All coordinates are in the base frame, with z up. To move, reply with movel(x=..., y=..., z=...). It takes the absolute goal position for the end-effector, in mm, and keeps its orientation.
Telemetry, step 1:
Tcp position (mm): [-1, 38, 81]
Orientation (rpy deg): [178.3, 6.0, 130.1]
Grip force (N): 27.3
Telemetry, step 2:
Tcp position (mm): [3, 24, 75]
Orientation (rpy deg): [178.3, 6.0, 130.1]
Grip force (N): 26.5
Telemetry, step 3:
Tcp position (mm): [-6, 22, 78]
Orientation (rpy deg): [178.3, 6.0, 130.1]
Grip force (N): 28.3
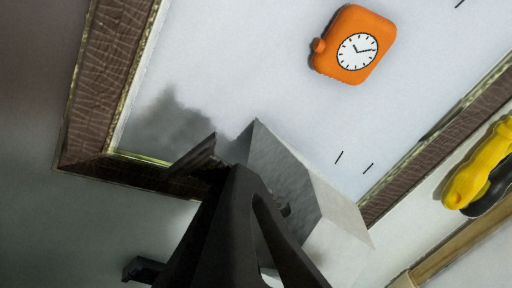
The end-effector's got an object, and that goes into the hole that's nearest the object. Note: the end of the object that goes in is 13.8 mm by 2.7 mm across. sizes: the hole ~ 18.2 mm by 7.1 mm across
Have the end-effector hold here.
movel(x=-6, y=22, z=78)
